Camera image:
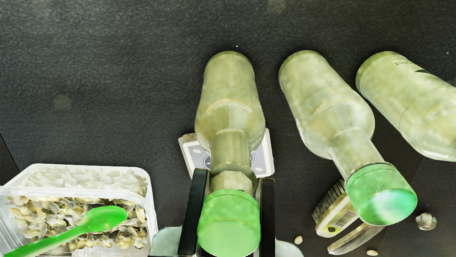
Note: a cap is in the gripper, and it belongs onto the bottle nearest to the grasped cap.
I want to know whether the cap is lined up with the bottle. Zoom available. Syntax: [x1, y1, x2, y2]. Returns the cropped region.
[190, 157, 290, 257]
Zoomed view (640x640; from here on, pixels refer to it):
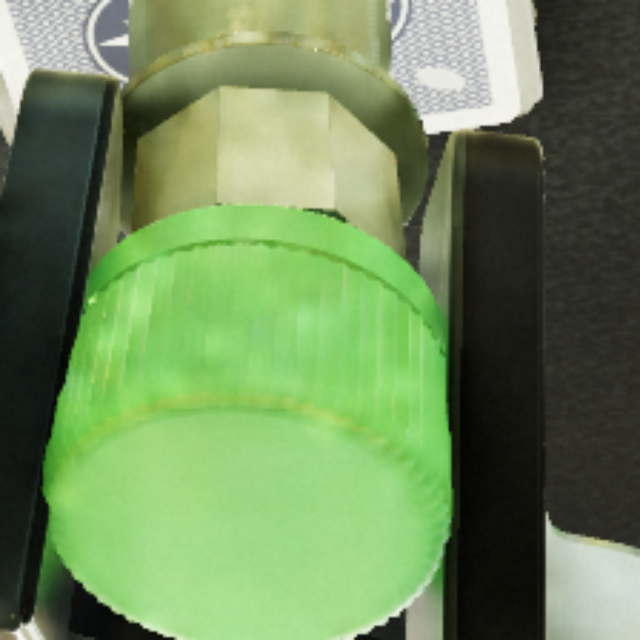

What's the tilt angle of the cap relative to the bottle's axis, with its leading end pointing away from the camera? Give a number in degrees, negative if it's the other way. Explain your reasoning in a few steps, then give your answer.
Leading end at (260, 341)
10 mm back along its center line: (249, 458)
If it were straight, that would be at (261, 462)
The difference has a component of 3.3 px nearer to the camera
At about 9.92 px/mm, that's 3.3 / 9.92 = 0.3 mm
Its tail end leans asin(0.3 / 10) = 2° that way, so its leading end points further from the camera
=> 2

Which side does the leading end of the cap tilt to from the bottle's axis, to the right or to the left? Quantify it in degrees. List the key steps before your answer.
Leading end at (260, 341)
10 mm back along its center line: (249, 458)
If it were straight, that would be at (261, 462)
The difference has a component of 12.4 px to the left
At about 15.33 px/mm, that's 12.4 / 15.33 = 0.8 mm
Its tail end leans asin(0.8 / 10) = 5° that way, so its leading end points to the right
=> Right, 5°

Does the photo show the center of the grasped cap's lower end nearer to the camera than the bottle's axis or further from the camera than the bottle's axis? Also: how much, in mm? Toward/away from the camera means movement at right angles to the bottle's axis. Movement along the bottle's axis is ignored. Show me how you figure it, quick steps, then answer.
Leading end at (260, 341), bottle at (262, 305)
Gap along the axis ≈ 3.3 mm
Pushed straight on, it lands at (259, 304)
Its miss has a component of 1.1 px nearer to the camera
Scale that way ≈ 9.68 px/mm
Offset = 1.1 / 9.68 = 0.1 mm
=> Nearer, 0.1 mm
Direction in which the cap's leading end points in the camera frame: [0.08, -0.51, 0.86]
